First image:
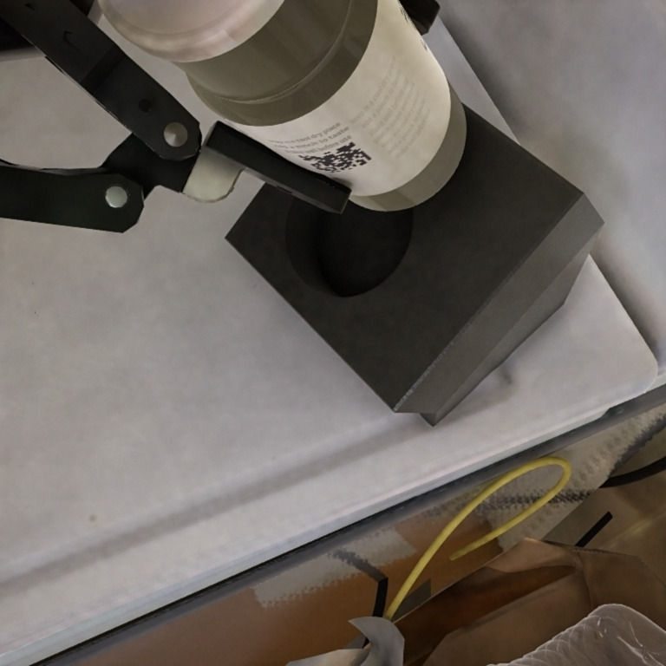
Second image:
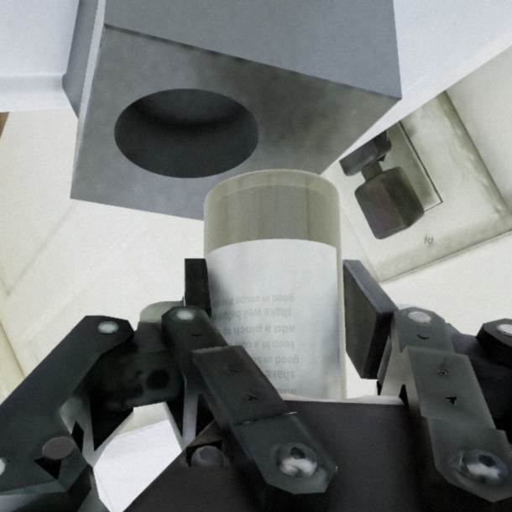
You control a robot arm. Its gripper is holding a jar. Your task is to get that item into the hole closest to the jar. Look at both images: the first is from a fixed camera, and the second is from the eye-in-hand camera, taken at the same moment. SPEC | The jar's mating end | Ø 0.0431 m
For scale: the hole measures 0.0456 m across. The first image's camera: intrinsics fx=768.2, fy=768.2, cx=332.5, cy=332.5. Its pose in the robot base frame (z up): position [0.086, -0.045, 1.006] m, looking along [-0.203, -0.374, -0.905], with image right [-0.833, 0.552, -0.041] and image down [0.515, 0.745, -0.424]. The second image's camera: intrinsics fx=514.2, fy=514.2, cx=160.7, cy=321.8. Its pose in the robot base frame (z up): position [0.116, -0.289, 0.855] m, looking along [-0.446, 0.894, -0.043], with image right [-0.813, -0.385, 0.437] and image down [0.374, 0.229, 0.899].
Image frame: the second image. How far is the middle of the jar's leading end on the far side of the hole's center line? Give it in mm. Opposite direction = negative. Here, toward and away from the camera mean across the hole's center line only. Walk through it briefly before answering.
The second image: leading end at (269, 196), hole at (186, 139)
The first image: leading end at (395, 140), hole at (346, 226)
Let g be the gap along the axis, d the offset away from the second image's camera, and s the offset to the right in the second image
s ≈ 27.1 mm
In the second image it looks 17.0 mm out along the axis: 0.82 g + 0.57 d - 0.06 s = 17.0
In the first image it looks -2.2 mm out along the axis: 0.5 g - 0.86 d + 0.11 s = -2.2
Solving: g = 13.2 mm, d = 13.7 mm
Answer: 13.7

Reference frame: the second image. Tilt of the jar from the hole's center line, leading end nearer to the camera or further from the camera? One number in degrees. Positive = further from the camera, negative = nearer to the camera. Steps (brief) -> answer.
If it were straight, the jar would be seen about 61° from end-on
It's seen about 67° from end-on
Its rear end leans 67 - 61 = 6° further from the camera, so its leading end points nearer to the camera
Answer: -6

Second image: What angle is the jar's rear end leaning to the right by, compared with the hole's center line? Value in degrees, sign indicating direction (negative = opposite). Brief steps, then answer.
Leading end at (269, 196)
50 mm back along its center line: (271, 347)
If it were straight, that would be at (271, 344)
The difference has a component of 1.8 px to the right
At about 3.31 px/mm, that's 1.8 / 3.31 = 0.5 mm
Its rear end leans asin(0.5 / 50) = 1° that way, so its leading end points to the left
Answer: 1
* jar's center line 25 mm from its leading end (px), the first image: (366, 111)
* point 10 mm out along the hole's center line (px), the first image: (331, 219)
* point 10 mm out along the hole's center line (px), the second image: (184, 167)
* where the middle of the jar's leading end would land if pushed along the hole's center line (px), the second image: (269, 161)
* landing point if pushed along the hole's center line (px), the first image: (412, 154)
